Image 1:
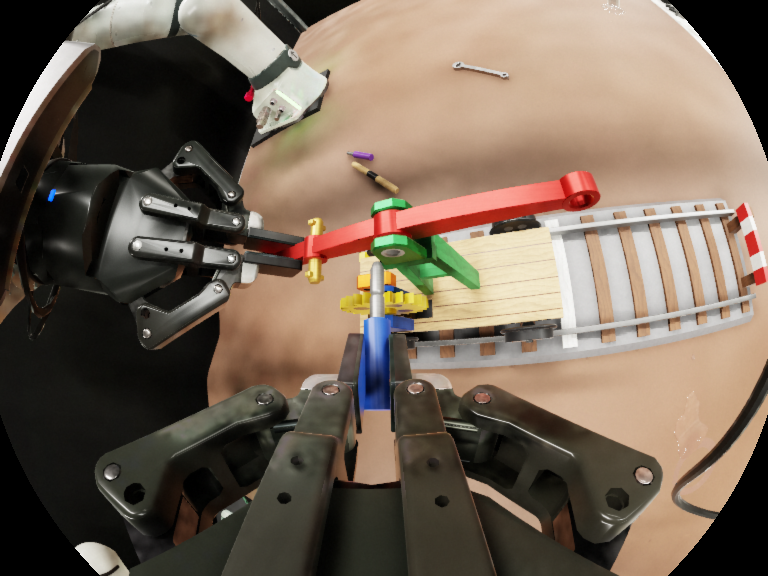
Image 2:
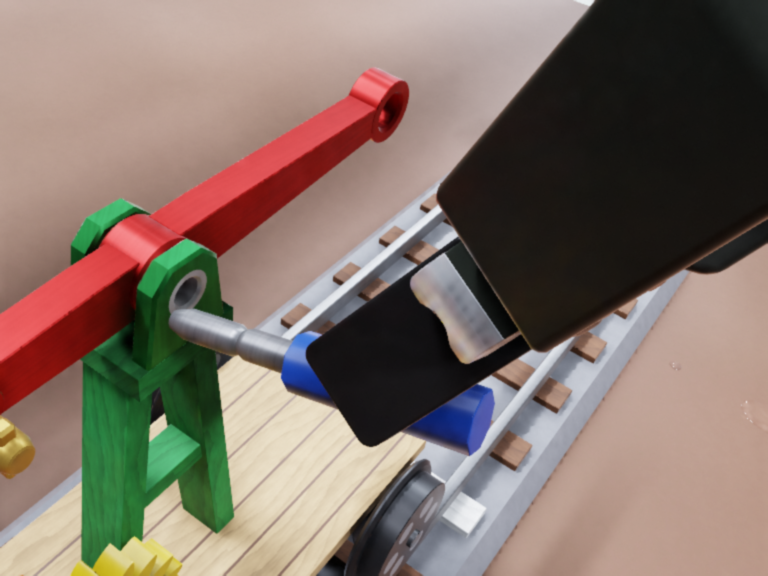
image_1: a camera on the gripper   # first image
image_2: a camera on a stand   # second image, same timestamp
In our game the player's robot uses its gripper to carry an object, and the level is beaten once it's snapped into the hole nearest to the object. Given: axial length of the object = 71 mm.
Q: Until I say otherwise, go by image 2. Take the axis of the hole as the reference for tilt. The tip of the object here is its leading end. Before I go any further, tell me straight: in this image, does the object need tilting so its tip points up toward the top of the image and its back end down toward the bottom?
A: Yes
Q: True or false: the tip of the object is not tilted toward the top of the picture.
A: True
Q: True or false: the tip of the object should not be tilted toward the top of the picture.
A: False
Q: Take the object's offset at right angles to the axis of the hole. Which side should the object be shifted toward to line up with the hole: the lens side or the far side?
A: the far side
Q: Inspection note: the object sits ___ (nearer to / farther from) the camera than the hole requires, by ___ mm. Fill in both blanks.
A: Nearer to, 5.8 mm
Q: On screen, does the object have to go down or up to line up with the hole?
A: Up
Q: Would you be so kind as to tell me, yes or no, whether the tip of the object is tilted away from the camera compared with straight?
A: Yes
